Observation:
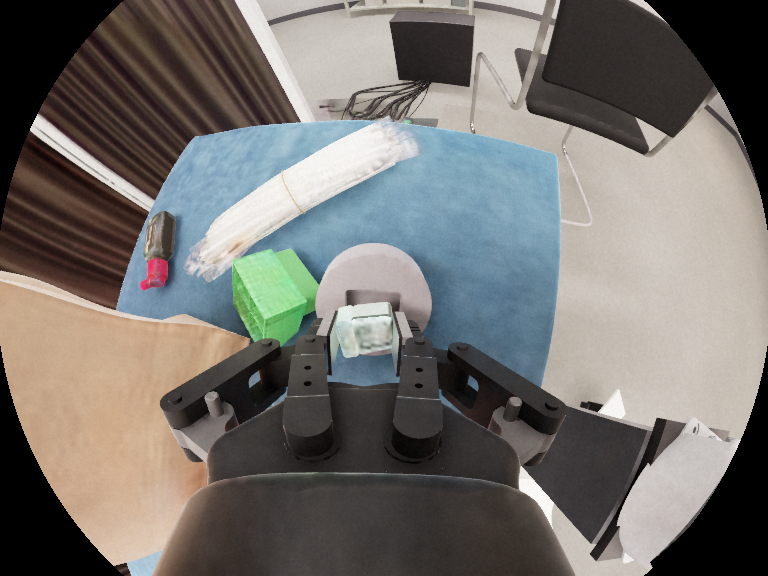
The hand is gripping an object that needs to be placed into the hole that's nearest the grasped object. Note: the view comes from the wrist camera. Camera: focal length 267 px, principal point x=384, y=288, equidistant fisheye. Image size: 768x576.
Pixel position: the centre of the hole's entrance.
x=373, y=310
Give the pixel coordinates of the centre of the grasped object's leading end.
x=366, y=320
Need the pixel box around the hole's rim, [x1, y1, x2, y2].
[344, 289, 402, 329]
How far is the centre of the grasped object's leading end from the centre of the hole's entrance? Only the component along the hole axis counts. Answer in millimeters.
12.5 mm
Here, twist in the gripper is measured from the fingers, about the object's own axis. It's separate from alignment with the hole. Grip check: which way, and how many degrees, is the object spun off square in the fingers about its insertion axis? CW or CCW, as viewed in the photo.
CCW 12°
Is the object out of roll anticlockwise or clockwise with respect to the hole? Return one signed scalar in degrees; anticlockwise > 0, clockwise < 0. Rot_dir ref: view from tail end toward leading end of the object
11
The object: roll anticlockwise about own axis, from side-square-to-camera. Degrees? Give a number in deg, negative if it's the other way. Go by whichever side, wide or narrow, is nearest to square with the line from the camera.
11
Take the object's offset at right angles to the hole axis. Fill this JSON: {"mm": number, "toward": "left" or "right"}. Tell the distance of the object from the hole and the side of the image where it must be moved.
{"mm": 4.4, "toward": "right"}
